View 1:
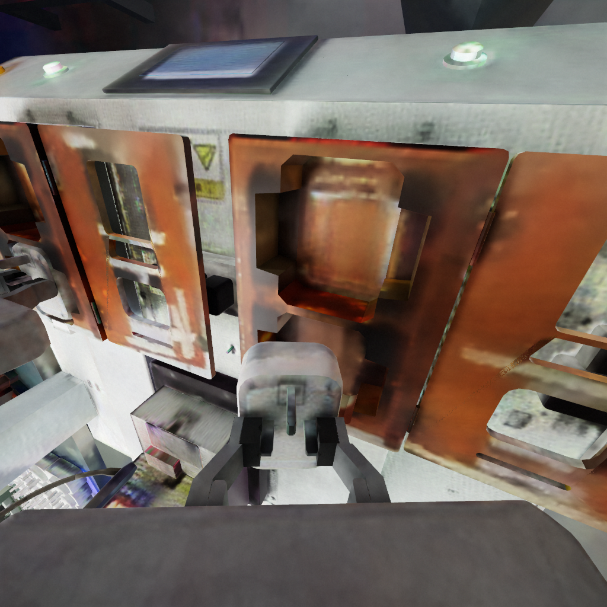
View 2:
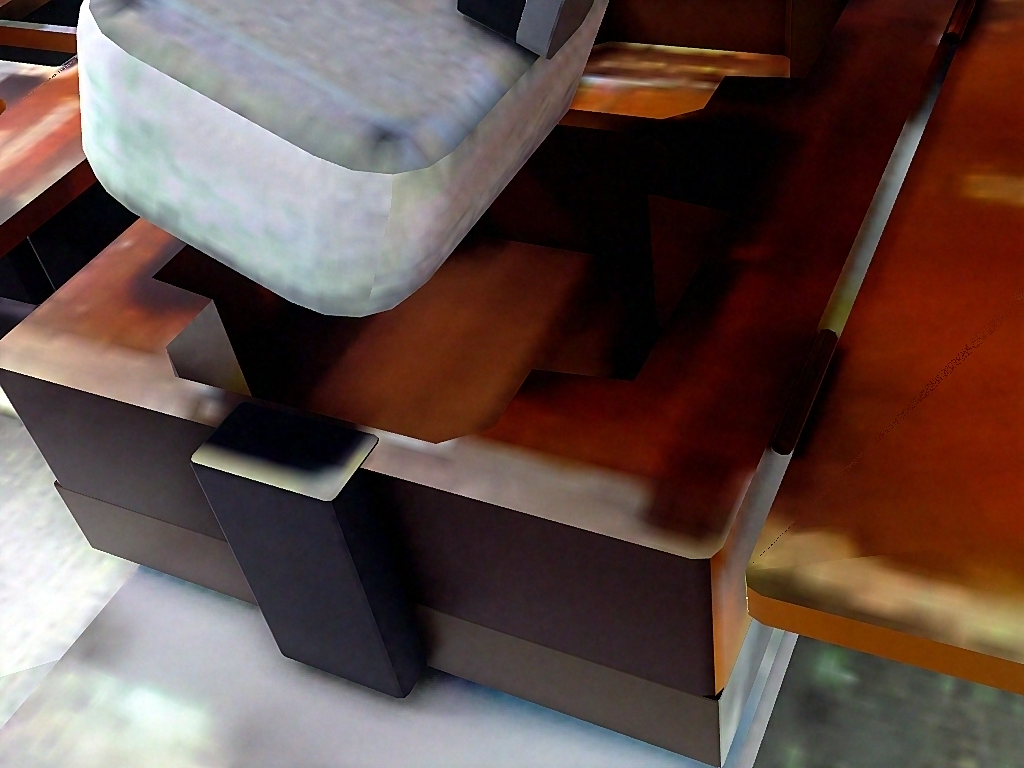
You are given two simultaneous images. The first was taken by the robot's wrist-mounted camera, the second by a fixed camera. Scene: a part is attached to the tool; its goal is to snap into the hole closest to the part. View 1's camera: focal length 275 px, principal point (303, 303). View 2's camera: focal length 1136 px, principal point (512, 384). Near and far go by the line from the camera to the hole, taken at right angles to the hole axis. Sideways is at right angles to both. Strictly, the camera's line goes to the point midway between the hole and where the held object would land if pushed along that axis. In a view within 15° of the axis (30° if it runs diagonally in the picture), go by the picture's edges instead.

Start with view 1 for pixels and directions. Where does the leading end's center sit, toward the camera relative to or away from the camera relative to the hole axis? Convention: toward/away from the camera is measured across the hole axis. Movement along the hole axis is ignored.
away
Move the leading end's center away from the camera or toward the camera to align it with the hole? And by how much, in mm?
toward, 4.1 mm
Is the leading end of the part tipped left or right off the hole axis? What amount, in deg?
left, 22.8°
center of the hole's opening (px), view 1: (315, 372)
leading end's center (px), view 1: (288, 388)
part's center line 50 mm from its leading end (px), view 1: (288, 464)
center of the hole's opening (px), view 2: (433, 244)
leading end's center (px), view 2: (349, 131)
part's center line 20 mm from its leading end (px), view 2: (367, 30)
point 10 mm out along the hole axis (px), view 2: (422, 195)
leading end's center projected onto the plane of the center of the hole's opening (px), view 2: (377, 237)
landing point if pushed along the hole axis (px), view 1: (300, 368)
